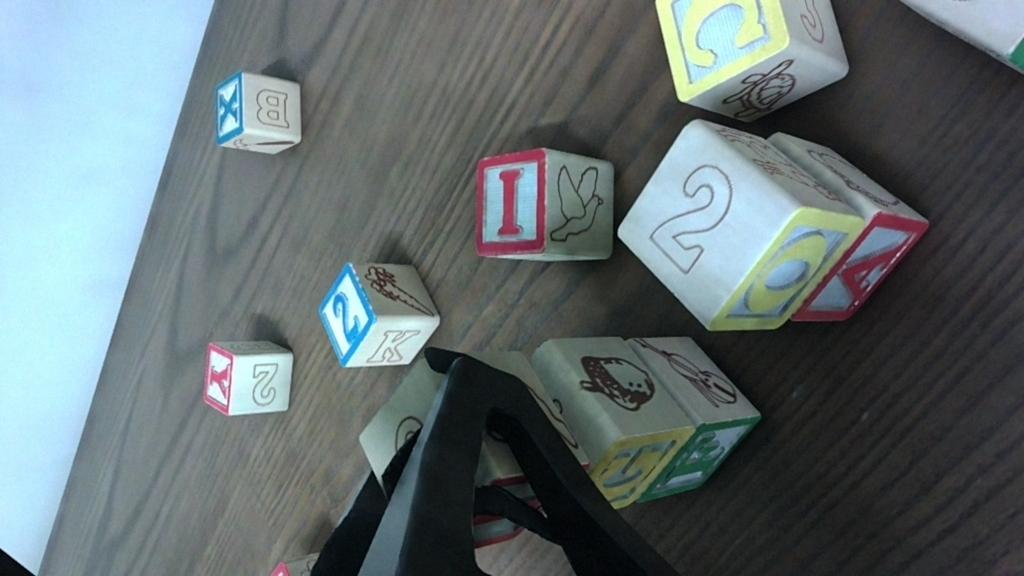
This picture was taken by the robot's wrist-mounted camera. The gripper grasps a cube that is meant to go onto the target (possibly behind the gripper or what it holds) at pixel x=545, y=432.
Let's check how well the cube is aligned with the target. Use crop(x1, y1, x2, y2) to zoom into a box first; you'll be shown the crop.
crop(430, 246, 760, 576)
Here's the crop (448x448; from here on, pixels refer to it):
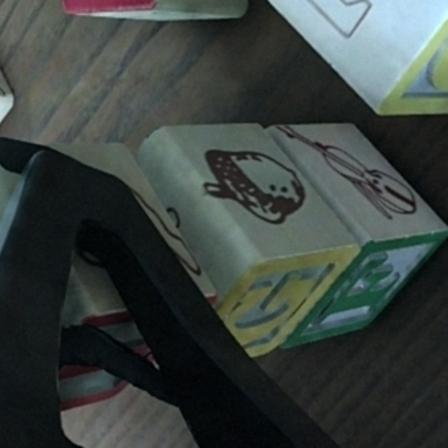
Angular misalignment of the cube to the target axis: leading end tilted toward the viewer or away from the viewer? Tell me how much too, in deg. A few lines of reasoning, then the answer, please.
If it were straight, the cube would be seen about 47° from end-on
It's seen about 43° from end-on
Its back end leans 47 - 43 = 4° toward the viewer, so its leading end points away from the viewer
Answer: 4 degrees away
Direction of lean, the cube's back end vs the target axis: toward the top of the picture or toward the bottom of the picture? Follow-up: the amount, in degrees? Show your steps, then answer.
Leading end at (122, 269)
10 mm back along its center line: (80, 275)
If it were straight, that would be at (77, 276)
The difference has a component of 0.9 px toward the top of the picture
At about 6.45 px/mm, that's 0.9 / 6.45 = 0.1 mm
Its back end leans asin(0.1 / 10) = 1° that way, so its leading end points toward the bottom of the picture
Answer: 1 degree up
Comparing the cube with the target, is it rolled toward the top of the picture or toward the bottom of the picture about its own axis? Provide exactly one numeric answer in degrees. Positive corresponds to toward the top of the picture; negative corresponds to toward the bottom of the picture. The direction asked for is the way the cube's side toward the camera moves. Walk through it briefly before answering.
Across its leading end, its midline runs from (81, 197) to (168, 348)
Matched to the target, that would run from (77, 202) to (173, 343)
So it's rolled about 5° toward the bottom of the picture
Answer: -5
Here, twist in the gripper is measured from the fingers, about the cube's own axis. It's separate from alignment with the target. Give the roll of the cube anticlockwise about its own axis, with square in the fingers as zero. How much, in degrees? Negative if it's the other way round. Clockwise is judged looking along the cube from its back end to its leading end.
1
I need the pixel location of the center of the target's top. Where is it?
(156, 252)
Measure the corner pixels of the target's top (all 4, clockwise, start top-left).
(150, 126), (255, 266), (161, 381), (72, 241)
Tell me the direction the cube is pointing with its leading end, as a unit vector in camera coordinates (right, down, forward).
[0.68, 0.05, 0.73]
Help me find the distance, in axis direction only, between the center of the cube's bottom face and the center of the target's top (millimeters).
6.6
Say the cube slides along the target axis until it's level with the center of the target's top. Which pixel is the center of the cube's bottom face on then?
(151, 265)
